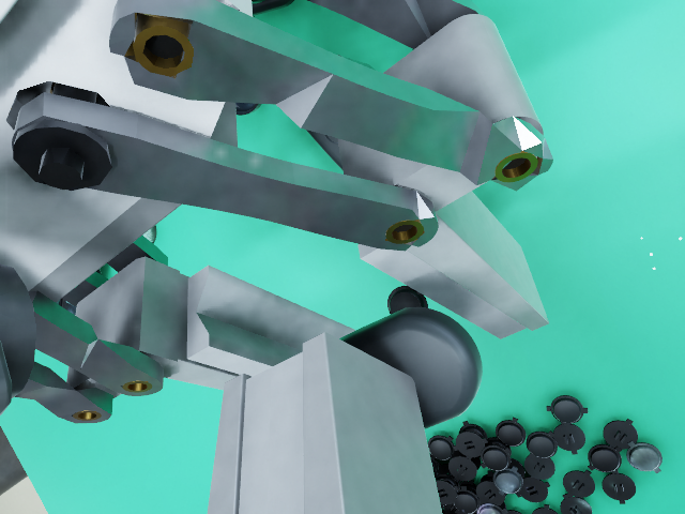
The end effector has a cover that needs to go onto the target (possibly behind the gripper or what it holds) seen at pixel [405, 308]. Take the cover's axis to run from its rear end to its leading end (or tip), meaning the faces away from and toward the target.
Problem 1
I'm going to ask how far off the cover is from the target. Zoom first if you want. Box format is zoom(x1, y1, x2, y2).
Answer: zoom(120, 130, 500, 510)
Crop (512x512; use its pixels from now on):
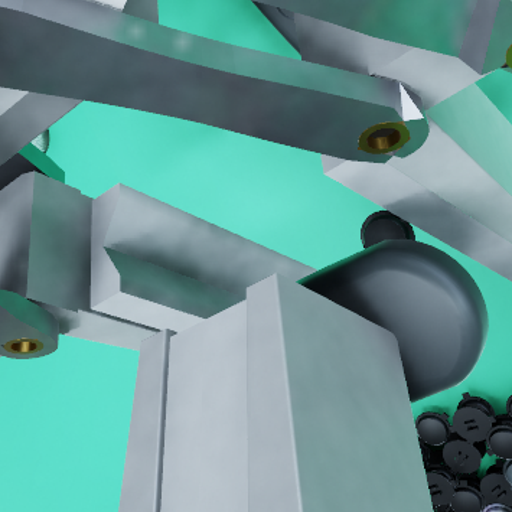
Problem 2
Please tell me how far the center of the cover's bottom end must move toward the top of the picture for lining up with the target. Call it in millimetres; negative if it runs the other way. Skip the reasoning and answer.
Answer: -5.4
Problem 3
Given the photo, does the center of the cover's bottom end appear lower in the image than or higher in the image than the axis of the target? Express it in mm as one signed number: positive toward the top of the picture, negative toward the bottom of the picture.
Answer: 5.4
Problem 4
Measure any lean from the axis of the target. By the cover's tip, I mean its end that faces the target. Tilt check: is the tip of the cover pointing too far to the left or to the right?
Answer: right
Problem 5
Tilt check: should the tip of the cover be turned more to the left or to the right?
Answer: left
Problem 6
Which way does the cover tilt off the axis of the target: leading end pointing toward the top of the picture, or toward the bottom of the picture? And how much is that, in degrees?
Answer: 0.2° down
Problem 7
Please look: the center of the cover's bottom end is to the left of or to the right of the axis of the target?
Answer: right
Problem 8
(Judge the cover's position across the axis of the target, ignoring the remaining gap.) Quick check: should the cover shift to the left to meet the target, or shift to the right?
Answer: It should shift to the left.
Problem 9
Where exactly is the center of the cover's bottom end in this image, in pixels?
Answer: (337, 343)
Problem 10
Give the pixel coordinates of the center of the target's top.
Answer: (384, 240)
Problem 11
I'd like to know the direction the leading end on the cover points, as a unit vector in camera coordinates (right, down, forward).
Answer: [0.42, -0.27, 0.87]
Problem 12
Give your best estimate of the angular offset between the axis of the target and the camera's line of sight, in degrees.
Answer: 27.6
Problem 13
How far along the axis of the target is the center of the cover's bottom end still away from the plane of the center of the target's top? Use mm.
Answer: 51.0 mm
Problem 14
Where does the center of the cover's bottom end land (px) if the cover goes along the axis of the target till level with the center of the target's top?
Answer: (427, 221)
